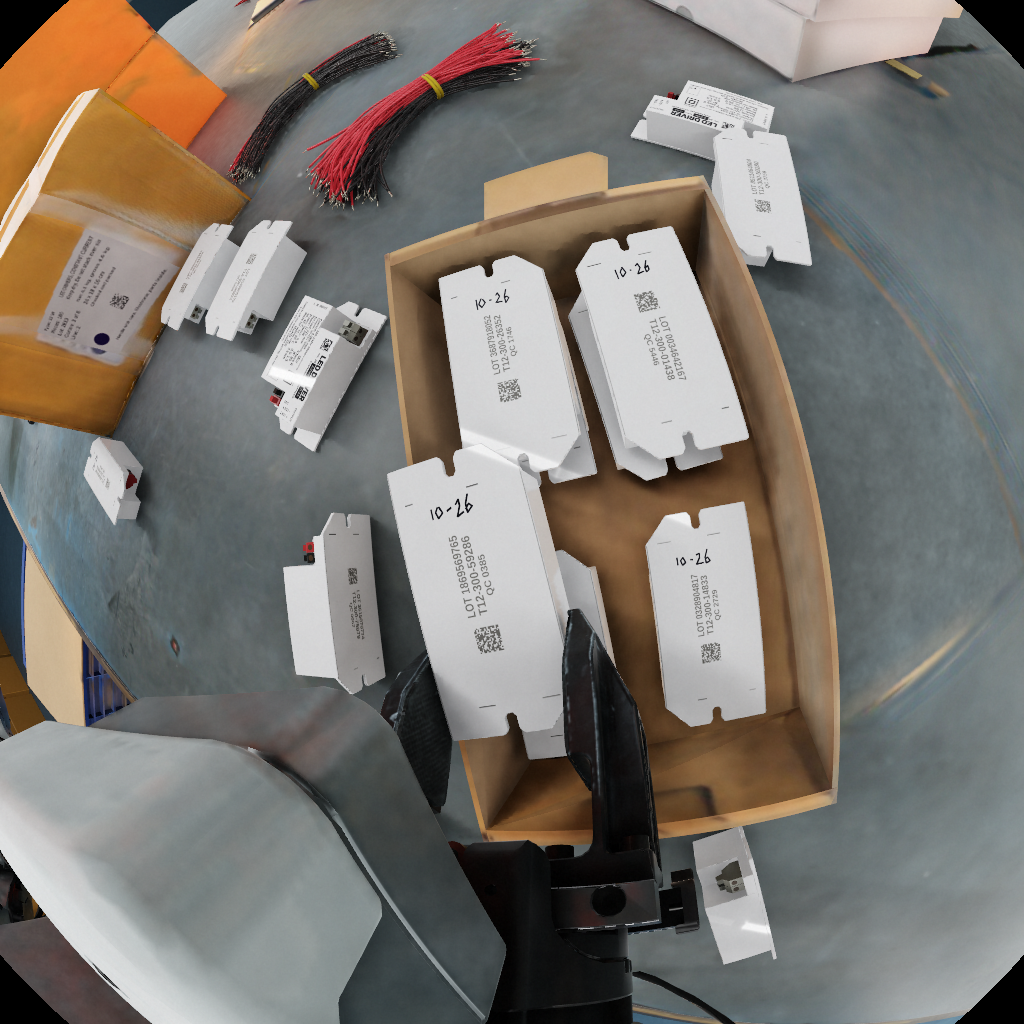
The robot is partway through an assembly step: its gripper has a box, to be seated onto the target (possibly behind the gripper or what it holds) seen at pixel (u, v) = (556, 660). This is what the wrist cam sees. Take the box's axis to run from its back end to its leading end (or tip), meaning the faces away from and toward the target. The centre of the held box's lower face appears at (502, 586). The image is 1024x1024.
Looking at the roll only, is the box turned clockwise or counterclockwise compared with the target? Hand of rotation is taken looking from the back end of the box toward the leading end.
Counterclockwise
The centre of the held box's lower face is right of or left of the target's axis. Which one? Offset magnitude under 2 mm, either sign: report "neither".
Left
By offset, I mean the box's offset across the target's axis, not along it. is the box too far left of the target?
yes
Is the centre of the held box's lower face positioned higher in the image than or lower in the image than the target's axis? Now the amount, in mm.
Higher, 31 mm
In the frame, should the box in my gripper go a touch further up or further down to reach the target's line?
down
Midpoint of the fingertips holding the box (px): (503, 629)
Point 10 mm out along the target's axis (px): (551, 667)
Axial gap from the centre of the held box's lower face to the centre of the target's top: 26 mm
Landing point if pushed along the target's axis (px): (520, 579)
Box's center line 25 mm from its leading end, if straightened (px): (478, 596)
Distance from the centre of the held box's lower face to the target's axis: 34 mm
